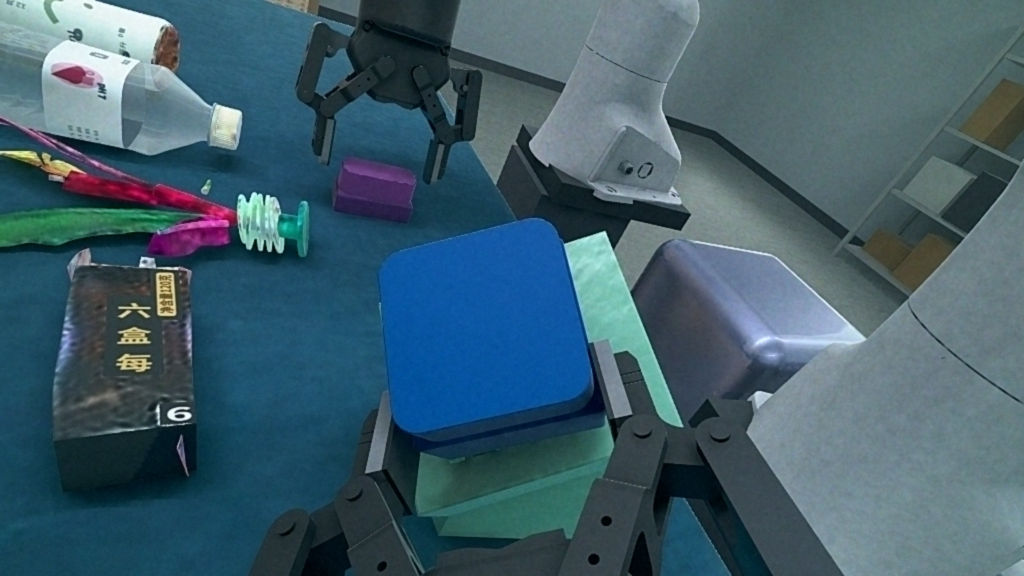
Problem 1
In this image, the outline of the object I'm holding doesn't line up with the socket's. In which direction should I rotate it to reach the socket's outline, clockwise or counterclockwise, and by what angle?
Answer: Counterclockwise, 5°.
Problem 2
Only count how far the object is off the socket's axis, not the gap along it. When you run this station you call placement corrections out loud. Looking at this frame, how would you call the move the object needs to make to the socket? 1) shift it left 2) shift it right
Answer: 1
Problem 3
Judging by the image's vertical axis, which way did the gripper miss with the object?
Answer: Down
